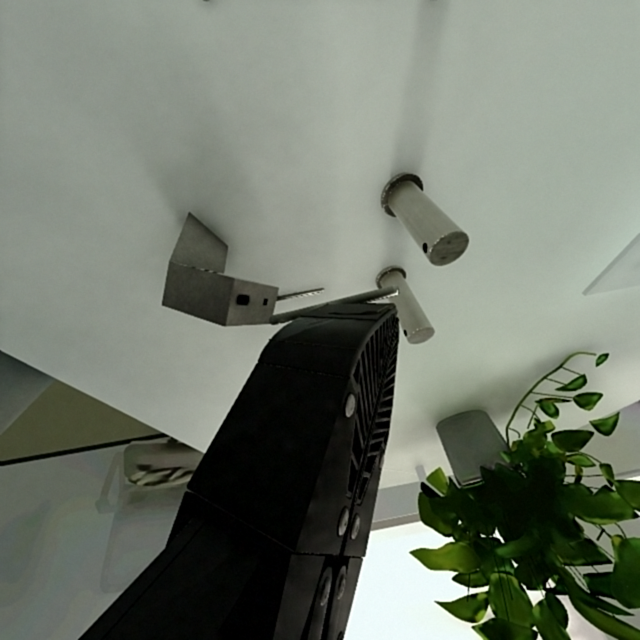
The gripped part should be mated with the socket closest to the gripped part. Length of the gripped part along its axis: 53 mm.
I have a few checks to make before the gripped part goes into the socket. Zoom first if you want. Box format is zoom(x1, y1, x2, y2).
zoom(200, 280, 340, 420)
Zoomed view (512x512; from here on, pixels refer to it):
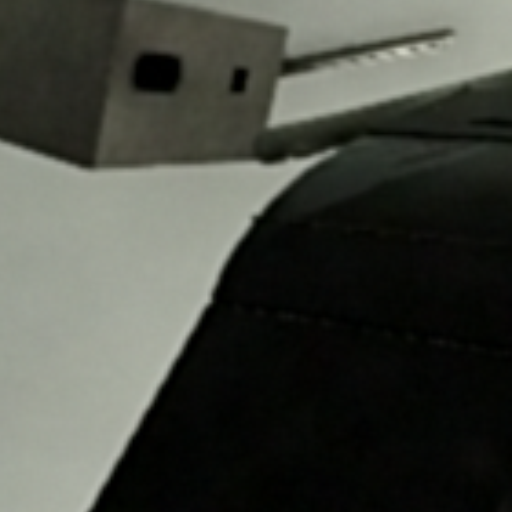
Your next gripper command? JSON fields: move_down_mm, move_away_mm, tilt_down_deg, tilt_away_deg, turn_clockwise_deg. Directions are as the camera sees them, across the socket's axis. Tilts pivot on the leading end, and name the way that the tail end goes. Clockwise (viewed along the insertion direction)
{"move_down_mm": -5.7, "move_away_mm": 1.5, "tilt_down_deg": 28, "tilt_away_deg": -1, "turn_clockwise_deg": 0}
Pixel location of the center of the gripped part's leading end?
(256, 150)
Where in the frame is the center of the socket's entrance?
(157, 72)
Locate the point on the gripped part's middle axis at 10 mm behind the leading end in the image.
(334, 131)
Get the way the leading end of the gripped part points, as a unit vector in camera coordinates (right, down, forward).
[-0.94, 0.22, 0.26]
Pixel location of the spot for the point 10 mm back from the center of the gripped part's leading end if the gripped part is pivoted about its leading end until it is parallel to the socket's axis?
(330, 173)
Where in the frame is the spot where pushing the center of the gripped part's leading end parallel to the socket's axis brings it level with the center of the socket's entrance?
(136, 114)
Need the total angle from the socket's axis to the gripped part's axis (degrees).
27.6°
